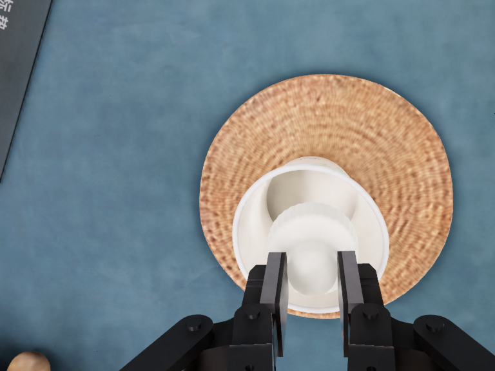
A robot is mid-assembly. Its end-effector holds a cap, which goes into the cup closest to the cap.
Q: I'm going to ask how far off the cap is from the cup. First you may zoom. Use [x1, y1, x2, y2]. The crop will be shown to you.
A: [130, 81, 420, 371]
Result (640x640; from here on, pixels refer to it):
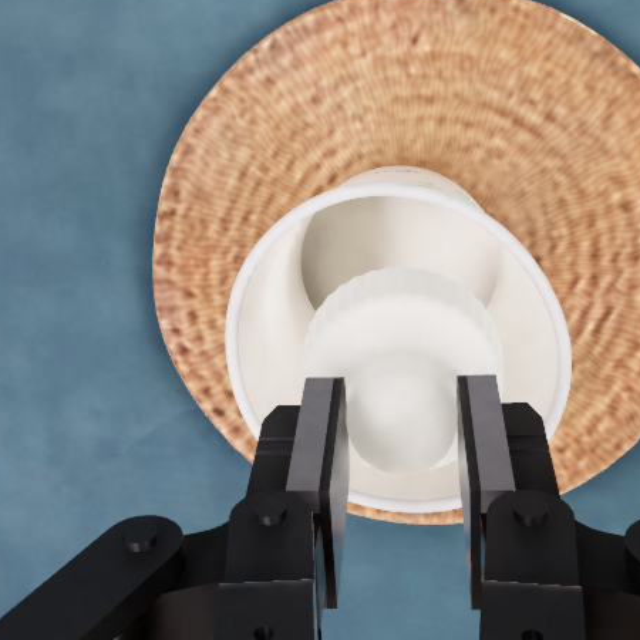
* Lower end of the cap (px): (401, 357)
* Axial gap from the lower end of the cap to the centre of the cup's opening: 14.2 mm
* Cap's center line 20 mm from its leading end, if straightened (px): (400, 393)
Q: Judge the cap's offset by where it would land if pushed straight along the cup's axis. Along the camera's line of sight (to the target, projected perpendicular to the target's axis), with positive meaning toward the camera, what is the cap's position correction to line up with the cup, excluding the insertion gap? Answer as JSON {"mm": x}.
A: {"mm": -4.6}
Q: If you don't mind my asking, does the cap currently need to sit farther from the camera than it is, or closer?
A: farther
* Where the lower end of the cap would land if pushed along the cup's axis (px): (403, 334)
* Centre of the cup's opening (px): (397, 355)
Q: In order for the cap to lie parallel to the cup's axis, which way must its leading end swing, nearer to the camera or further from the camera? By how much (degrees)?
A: 7.0° further
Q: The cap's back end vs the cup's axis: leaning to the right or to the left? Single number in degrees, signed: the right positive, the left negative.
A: 1.2
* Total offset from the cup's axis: 4.7 mm
